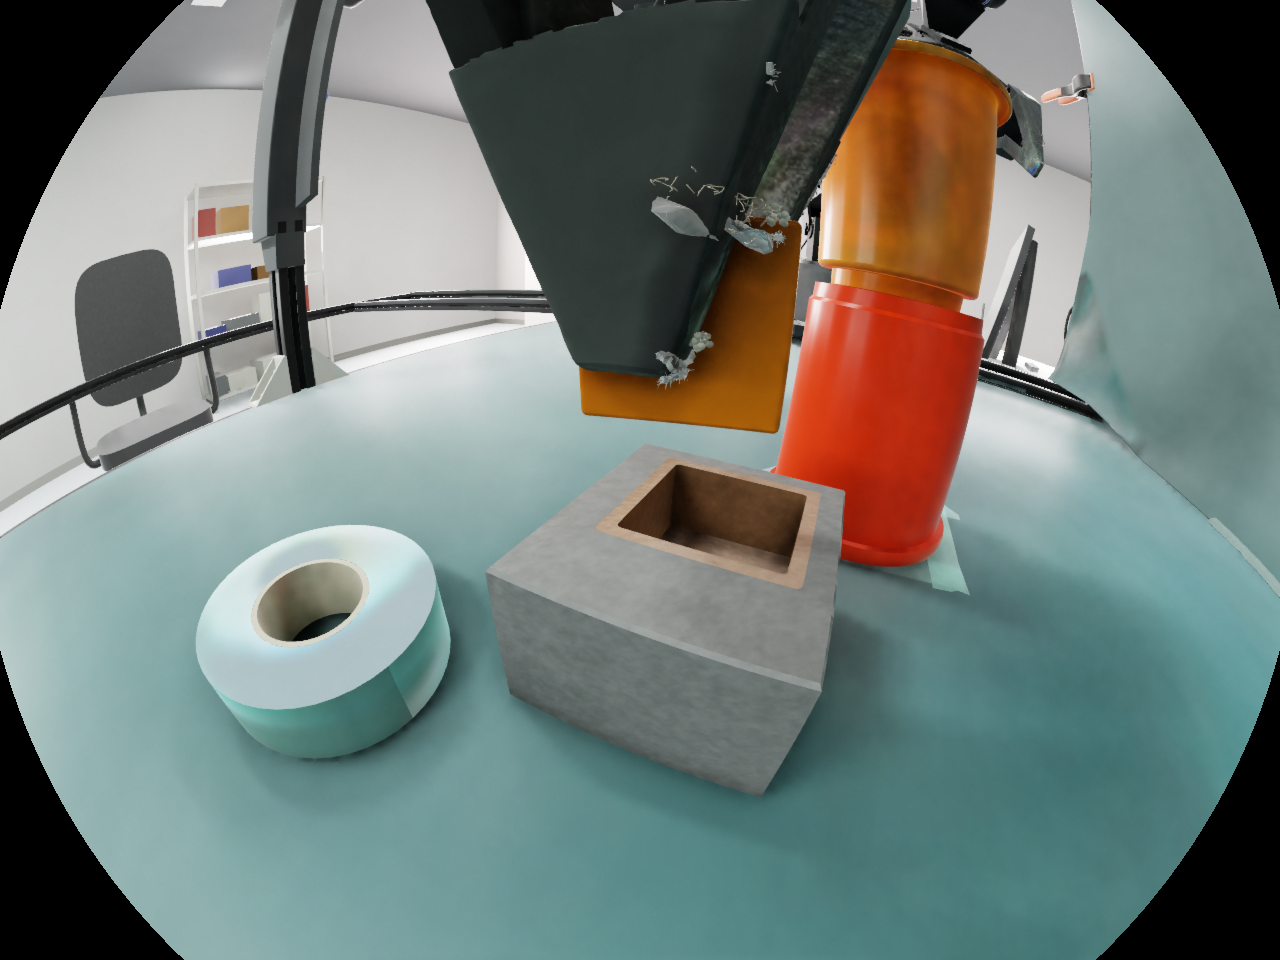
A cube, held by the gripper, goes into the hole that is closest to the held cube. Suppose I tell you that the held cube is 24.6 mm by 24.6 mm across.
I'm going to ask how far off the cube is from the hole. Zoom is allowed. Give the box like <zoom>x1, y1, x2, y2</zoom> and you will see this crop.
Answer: <zoom>400, 210, 950, 760</zoom>
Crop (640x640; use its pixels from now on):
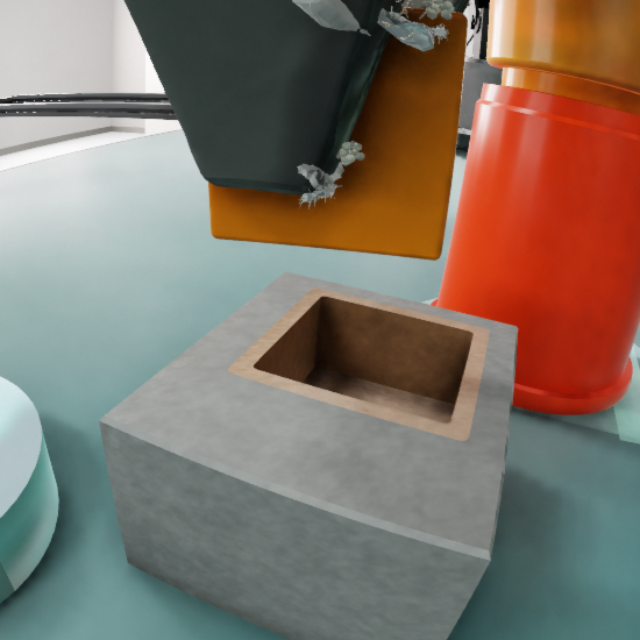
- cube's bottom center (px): [336, 209]
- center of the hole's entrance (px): [375, 348]
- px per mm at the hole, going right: 6.6
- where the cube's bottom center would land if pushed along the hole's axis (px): [320, 361]
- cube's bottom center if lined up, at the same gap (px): [396, 205]
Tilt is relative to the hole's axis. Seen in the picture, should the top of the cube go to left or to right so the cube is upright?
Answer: right
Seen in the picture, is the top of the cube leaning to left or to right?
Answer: left
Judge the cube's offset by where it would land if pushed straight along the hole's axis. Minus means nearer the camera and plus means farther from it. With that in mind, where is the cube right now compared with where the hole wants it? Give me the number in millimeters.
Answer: -5.8 mm
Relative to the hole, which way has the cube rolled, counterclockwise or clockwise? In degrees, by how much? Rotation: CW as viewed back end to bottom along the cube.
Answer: counterclockwise, 13°
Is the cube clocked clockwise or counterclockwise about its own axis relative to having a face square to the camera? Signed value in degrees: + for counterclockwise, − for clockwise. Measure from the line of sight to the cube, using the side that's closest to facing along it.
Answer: -6
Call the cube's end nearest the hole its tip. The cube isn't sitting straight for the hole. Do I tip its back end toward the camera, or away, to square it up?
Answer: Away
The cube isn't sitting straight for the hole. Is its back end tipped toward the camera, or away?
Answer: Toward
